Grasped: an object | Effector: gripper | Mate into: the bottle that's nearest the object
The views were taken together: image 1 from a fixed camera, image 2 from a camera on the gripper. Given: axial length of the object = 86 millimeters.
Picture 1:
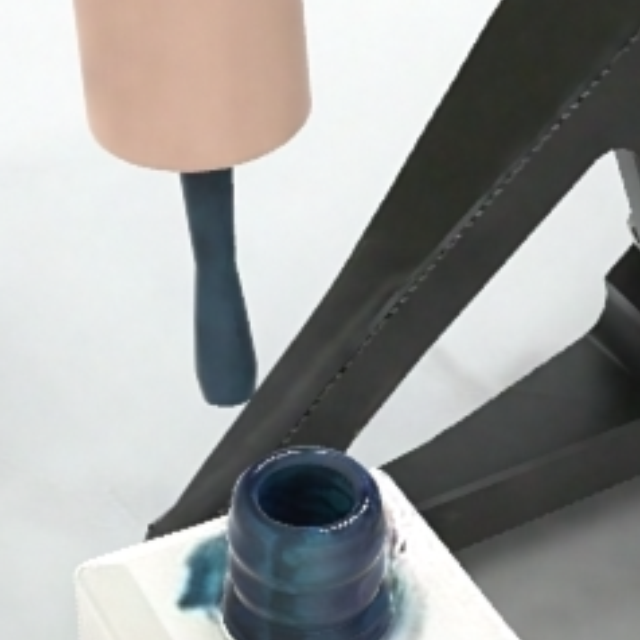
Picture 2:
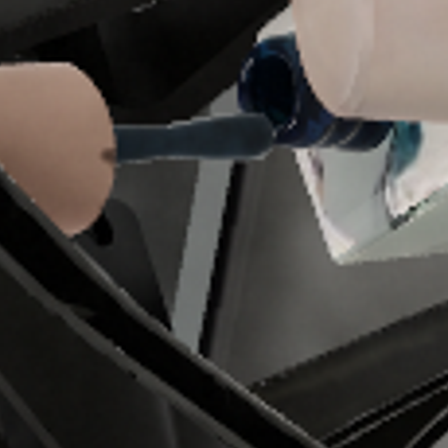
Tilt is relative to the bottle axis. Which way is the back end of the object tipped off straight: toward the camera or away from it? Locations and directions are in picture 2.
The back end is tipped toward the camera.
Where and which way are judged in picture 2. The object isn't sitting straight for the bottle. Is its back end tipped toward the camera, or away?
Toward
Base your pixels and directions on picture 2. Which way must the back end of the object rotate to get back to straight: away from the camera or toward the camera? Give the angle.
Away from the camera, 3.5°
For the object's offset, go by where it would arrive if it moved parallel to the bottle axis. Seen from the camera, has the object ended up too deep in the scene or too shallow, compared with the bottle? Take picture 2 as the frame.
Too shallow
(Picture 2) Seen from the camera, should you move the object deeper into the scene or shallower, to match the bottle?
Deeper
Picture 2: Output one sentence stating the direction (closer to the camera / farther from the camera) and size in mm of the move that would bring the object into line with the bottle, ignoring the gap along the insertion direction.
Move it 5.9 mm farther from the camera.
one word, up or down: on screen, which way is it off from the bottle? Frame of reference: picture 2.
down
